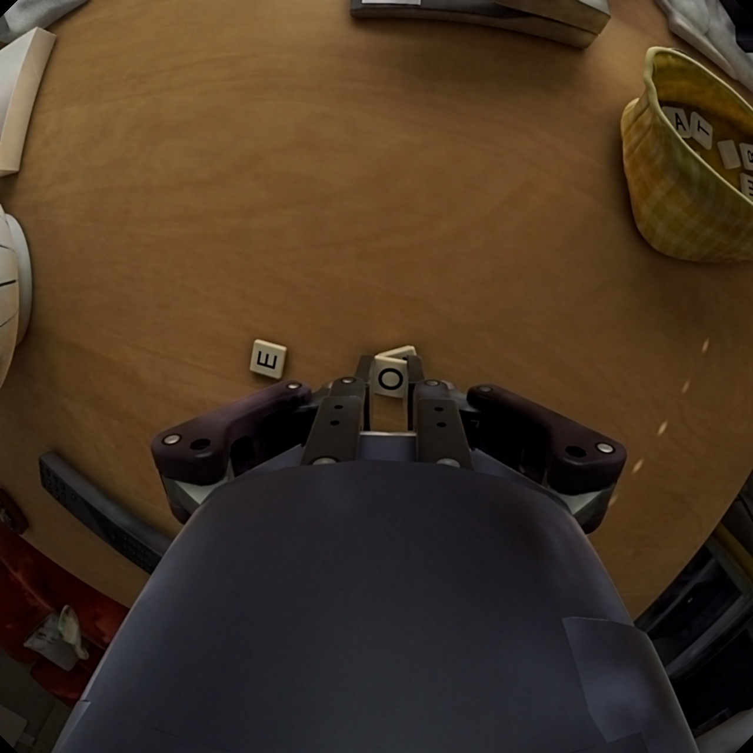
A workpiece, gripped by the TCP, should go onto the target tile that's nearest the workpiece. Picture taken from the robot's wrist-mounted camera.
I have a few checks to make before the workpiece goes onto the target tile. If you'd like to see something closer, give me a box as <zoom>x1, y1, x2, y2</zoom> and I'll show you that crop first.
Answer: <zoom>330, 310, 440, 420</zoom>
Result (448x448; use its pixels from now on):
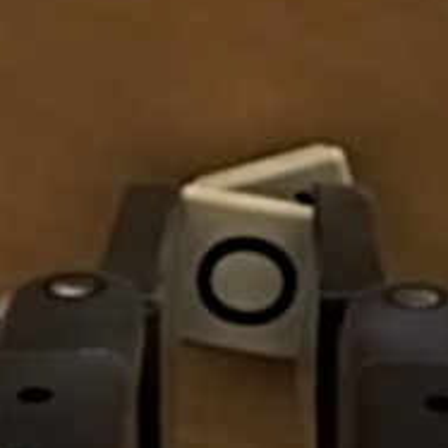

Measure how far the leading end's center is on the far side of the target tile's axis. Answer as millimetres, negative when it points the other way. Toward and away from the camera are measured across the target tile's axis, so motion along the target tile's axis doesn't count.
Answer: -0.4

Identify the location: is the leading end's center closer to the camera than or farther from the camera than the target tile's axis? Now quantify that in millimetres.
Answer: Closer, 0.4 mm

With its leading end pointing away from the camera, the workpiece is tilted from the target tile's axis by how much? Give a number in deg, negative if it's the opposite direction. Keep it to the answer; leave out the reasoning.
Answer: 3.9

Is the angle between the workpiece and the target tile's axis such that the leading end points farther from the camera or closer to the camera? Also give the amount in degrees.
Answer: Farther, 3.9 deg

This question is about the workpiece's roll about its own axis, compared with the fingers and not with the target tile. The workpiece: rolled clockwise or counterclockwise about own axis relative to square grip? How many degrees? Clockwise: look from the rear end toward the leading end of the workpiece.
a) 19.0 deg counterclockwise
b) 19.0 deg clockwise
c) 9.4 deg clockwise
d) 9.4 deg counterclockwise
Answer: c

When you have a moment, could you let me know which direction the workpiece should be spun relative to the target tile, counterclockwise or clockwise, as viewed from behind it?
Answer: Counterclockwise
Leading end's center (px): [246, 271]
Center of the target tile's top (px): [290, 239]
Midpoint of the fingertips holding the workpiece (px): [247, 269]
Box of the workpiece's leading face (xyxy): [155, 181, 340, 358]
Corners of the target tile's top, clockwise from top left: [197, 190], [342, 150], [380, 287], [239, 324]
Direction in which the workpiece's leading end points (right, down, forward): [0.05, -0.27, 0.96]
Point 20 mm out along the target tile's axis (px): [293, 294]

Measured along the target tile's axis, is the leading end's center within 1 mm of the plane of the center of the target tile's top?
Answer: No
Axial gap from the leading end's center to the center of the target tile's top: 12.9 mm
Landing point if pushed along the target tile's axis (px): [247, 237]
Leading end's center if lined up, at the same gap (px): [292, 273]
